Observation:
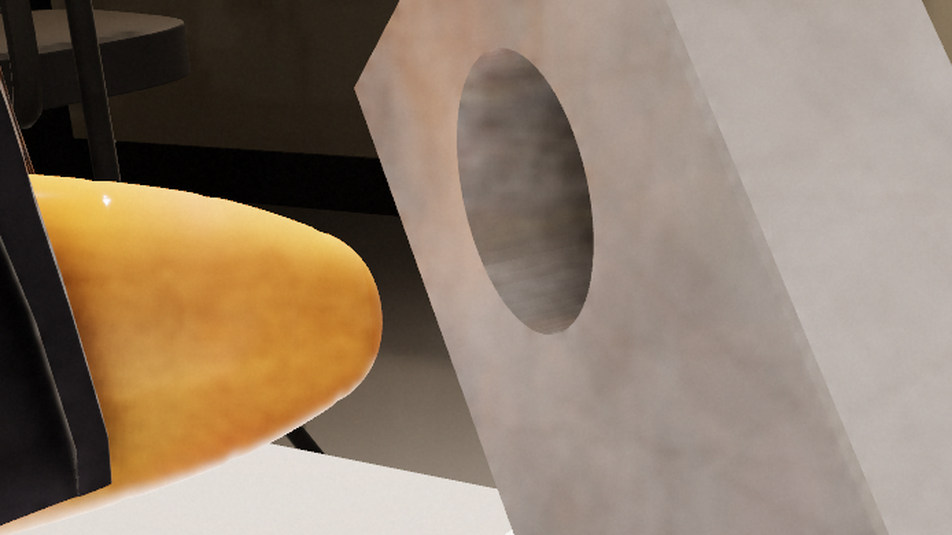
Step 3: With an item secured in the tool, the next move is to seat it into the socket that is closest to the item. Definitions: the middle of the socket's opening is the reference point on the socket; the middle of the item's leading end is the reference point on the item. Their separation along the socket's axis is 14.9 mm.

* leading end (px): (379, 310)
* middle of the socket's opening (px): (520, 192)
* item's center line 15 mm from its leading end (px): (237, 326)
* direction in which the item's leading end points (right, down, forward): [0.94, -0.09, 0.33]
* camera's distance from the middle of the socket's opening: 18.3 cm
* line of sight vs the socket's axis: 65 degrees
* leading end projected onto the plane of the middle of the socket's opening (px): (502, 281)
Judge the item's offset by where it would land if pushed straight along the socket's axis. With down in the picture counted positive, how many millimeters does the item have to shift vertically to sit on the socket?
-9.0 mm
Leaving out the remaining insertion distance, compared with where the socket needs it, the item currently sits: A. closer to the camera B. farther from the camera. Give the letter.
B
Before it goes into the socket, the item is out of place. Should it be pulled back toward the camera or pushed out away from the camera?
Pulled back
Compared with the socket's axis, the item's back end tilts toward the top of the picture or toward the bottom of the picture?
up
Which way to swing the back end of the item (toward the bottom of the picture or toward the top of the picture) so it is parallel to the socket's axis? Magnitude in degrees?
down, 7 degrees
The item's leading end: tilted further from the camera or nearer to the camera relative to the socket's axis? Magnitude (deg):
nearer, 9 degrees
